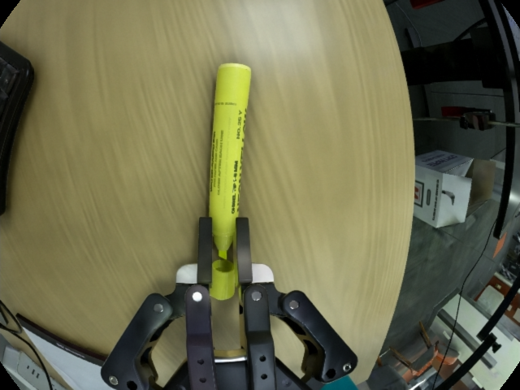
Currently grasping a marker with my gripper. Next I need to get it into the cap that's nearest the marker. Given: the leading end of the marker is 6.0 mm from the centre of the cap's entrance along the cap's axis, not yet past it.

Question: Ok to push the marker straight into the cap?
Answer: No. Swing the marker's rear end 4° right, pivoting on its leading end. Then slide it straight in.

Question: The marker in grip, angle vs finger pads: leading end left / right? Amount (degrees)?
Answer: 0°

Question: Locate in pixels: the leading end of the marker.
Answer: [224, 258]

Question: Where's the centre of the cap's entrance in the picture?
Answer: [223, 265]

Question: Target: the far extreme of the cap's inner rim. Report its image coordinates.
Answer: [223, 260]

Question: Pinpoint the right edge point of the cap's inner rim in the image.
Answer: [233, 266]

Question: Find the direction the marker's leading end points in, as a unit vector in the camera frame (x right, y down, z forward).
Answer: [-0.09, 0.96, 0.27]

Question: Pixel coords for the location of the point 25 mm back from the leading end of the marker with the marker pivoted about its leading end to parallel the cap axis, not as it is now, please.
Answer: [227, 223]

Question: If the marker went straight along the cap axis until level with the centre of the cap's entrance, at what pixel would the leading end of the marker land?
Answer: [223, 266]
